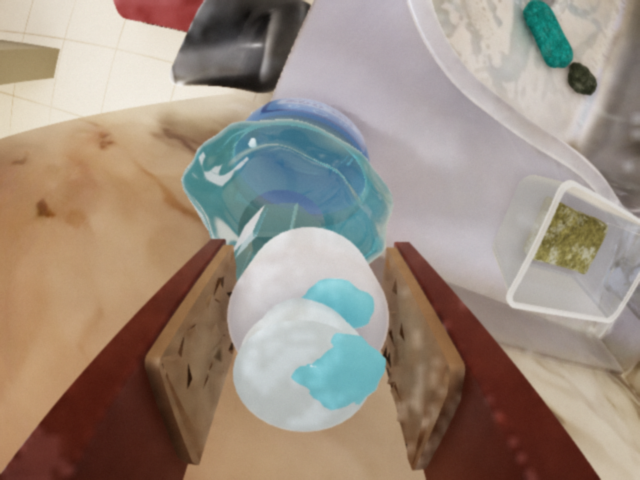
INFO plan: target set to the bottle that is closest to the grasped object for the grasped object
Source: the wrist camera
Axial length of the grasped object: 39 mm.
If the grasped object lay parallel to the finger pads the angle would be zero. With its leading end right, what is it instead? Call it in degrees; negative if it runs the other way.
0
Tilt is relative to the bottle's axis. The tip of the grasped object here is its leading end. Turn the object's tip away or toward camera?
toward
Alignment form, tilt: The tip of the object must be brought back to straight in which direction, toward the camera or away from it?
The tip must be brought back 16° toward the camera.
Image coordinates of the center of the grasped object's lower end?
[309, 290]
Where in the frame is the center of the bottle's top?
[275, 272]
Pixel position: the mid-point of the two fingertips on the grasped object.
[309, 291]
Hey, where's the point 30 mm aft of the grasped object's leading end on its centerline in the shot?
[306, 352]
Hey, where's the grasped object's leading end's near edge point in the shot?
[319, 227]
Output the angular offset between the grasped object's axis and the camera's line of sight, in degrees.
19°
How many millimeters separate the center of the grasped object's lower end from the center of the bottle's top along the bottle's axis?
7.0 mm
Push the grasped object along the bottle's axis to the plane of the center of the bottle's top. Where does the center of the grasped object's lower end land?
[310, 274]
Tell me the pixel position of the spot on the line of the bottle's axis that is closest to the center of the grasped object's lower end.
[272, 288]
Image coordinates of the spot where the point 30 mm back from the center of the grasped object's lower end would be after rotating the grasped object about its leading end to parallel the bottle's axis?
[304, 389]
